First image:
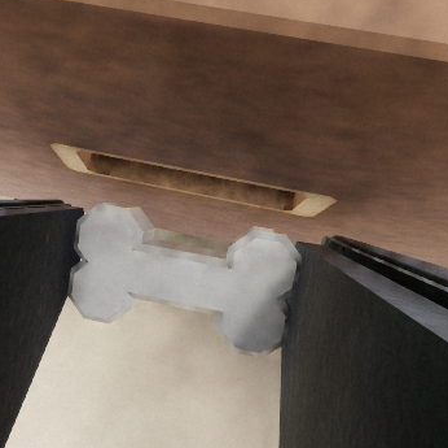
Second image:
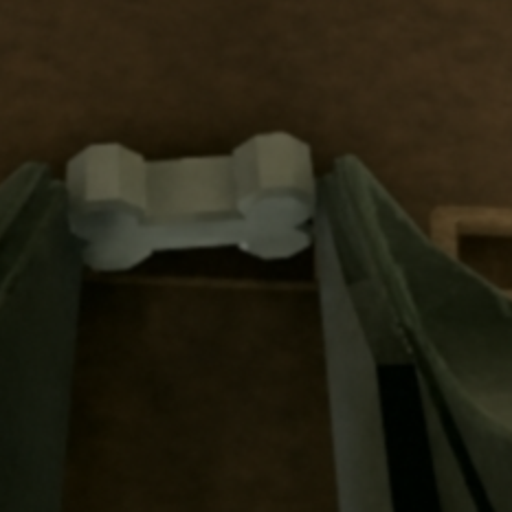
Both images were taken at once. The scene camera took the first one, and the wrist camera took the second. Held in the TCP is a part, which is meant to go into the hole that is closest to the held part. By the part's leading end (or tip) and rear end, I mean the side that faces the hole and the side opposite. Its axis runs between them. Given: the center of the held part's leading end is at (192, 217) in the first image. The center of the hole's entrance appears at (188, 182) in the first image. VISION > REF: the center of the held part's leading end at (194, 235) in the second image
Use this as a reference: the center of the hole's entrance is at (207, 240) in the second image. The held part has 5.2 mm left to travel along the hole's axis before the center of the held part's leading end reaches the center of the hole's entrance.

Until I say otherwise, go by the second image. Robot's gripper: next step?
Swing the part's rear end 15 deg nearer to the camera, pivoting on its leading end. Turn it 6 deg clockwise, as seen from its rear end. Move the part 2 mm to the right and 1 mm further from the camera. Then push it straight in.
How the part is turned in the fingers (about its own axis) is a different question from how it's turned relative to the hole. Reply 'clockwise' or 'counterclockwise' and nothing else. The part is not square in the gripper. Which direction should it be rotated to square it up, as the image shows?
clockwise
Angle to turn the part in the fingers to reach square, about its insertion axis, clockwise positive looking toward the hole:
+2°
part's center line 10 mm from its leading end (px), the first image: (180, 283)
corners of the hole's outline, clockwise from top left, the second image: (97, 199), (320, 208), (320, 282), (90, 273)
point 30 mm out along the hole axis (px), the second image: (205, 173)
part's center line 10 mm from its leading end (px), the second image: (191, 196)
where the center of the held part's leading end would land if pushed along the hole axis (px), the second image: (195, 244)
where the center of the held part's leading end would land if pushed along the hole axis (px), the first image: (199, 183)
